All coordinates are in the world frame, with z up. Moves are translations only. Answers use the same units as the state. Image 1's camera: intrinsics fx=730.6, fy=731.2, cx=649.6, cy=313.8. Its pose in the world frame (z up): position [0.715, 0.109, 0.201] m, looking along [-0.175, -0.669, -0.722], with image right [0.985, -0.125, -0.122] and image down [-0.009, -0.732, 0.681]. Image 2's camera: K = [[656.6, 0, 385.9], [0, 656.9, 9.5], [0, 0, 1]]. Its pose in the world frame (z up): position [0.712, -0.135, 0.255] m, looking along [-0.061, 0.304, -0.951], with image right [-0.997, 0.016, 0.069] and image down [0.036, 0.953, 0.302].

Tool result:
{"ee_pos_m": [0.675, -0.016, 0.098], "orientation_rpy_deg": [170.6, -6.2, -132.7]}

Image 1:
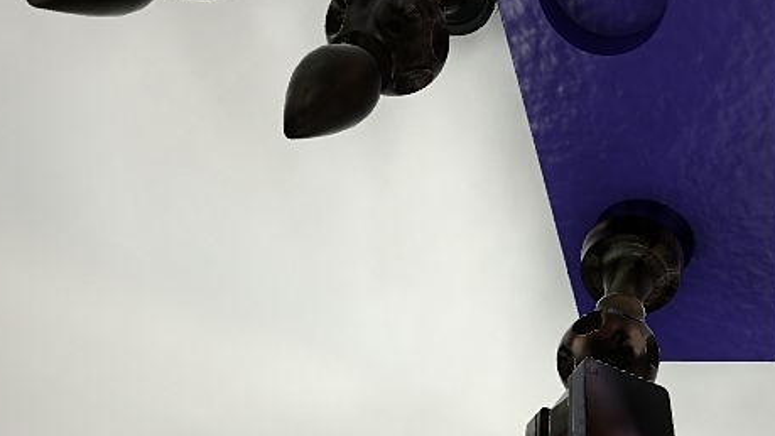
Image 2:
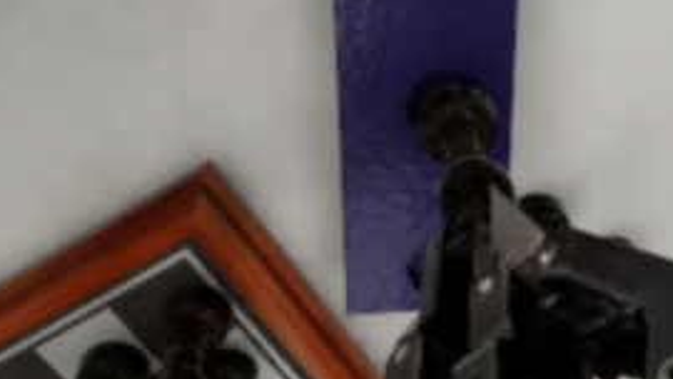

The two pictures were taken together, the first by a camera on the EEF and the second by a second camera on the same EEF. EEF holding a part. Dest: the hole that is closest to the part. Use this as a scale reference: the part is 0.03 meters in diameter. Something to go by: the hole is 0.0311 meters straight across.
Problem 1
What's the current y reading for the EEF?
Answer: -0.016 m
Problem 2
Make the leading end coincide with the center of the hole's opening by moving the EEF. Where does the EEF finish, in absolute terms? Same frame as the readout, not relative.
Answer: [0.677, -0.017, 0.090]
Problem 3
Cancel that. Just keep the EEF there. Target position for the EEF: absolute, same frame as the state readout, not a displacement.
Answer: [0.675, -0.016, 0.098]
